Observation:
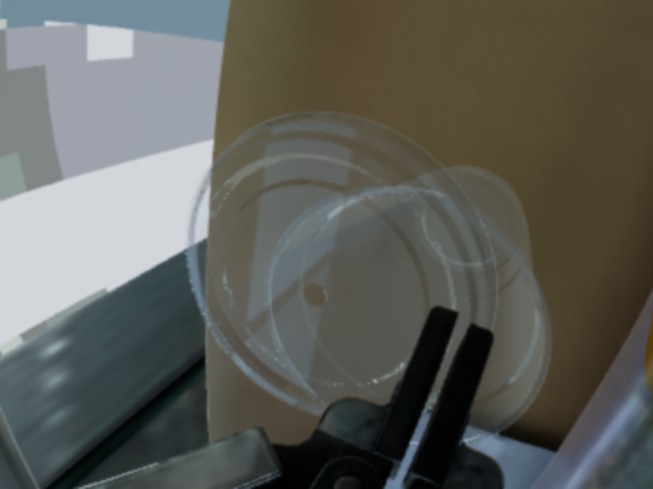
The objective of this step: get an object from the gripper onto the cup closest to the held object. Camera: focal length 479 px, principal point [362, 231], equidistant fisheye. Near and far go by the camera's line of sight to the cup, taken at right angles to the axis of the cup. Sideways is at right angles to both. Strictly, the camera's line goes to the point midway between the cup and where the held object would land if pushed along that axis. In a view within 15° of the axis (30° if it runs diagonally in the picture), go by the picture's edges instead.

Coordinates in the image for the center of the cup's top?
[395, 337]
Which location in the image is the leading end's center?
[326, 282]
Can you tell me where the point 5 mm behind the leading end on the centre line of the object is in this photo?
[318, 290]
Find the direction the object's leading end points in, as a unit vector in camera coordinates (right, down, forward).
[0.36, -0.33, 0.87]
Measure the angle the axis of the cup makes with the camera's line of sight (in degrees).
38
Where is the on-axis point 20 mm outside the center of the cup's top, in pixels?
[369, 377]
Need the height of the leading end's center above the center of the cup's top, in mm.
5.1
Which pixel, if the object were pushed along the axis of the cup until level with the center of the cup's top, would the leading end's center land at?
[334, 275]
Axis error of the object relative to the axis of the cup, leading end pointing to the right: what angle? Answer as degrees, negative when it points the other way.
-1
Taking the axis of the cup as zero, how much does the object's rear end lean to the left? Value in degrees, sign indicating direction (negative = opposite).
-1
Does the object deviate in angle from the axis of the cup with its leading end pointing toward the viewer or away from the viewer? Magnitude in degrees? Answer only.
2° away
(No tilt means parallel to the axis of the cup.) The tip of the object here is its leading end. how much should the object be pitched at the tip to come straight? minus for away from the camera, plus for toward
+2°
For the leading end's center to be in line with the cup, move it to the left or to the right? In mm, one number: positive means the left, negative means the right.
-25.4
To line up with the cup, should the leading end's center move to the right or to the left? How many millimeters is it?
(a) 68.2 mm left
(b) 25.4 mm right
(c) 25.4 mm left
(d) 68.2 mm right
b
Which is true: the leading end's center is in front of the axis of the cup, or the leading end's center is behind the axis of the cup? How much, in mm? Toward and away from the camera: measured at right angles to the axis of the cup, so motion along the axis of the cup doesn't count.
3.7 mm in front
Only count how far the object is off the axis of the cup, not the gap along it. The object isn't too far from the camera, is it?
No, it isn't.
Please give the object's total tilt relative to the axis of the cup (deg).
2
